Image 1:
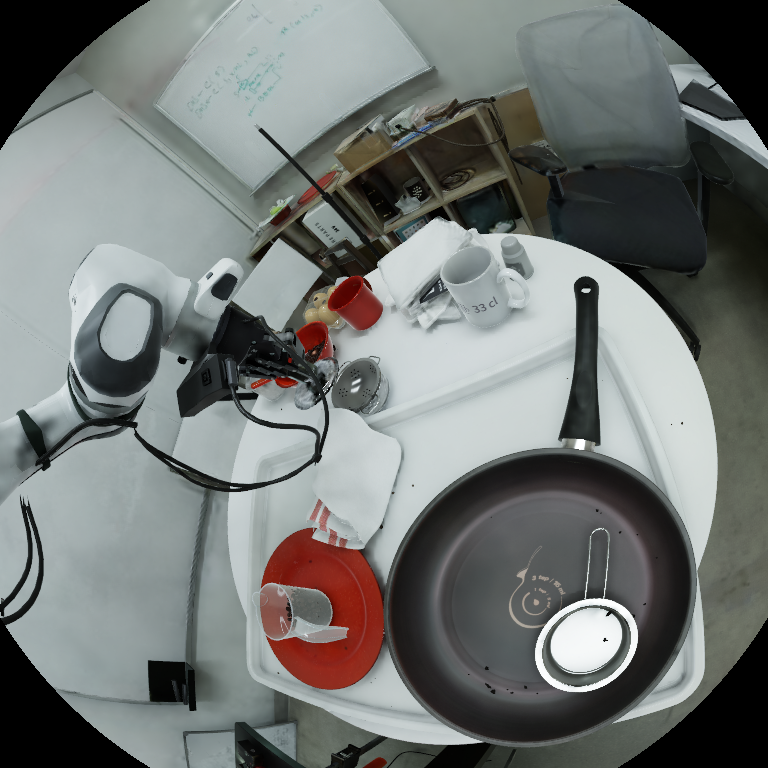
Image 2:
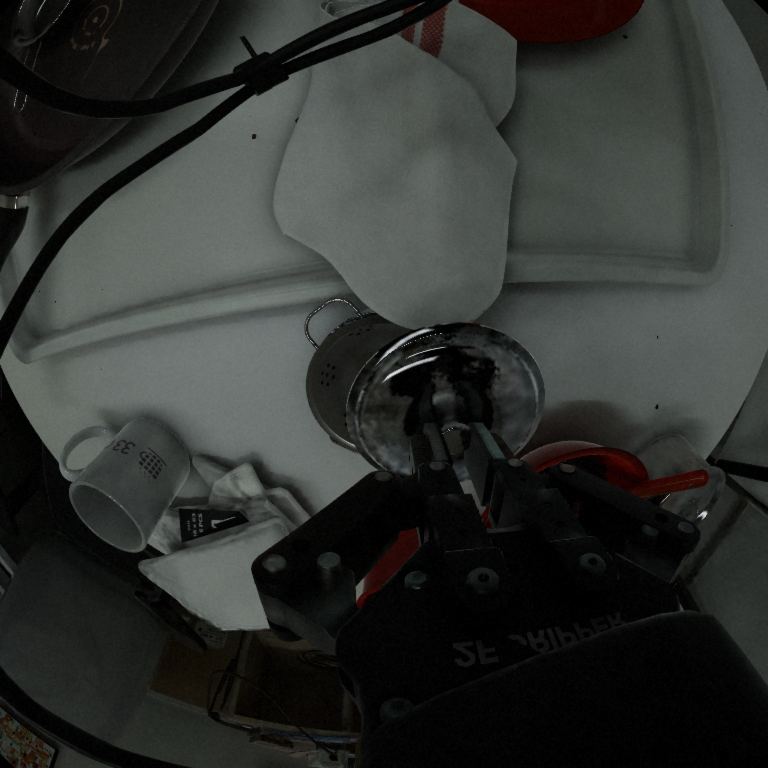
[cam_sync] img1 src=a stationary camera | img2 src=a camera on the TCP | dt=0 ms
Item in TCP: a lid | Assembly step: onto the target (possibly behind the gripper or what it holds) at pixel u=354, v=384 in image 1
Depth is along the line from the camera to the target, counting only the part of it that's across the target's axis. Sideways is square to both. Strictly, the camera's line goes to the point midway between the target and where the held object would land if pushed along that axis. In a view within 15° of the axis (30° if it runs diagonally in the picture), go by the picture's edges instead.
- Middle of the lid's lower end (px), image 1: (315, 382)
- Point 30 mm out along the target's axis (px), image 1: (342, 375)
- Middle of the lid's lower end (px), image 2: (448, 416)
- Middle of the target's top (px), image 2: (385, 393)
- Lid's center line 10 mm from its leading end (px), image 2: (452, 429)
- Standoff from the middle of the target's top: 53 mm
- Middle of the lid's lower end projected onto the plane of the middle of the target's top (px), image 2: (437, 369)
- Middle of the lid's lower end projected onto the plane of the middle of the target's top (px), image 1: (338, 397)
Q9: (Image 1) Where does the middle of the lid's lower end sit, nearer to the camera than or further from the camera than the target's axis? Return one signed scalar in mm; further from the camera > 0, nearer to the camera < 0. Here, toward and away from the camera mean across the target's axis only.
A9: 13
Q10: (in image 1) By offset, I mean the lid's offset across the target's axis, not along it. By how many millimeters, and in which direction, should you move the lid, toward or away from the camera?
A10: 13 mm toward the camera
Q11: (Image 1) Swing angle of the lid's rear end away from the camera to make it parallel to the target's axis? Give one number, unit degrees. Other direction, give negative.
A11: -6
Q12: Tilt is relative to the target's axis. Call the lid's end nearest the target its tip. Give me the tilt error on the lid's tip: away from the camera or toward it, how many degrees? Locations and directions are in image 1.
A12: Toward the camera, 6°
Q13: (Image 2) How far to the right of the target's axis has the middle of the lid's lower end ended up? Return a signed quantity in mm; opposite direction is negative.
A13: 33
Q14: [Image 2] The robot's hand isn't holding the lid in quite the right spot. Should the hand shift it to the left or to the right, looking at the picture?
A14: It should shift it to the left.
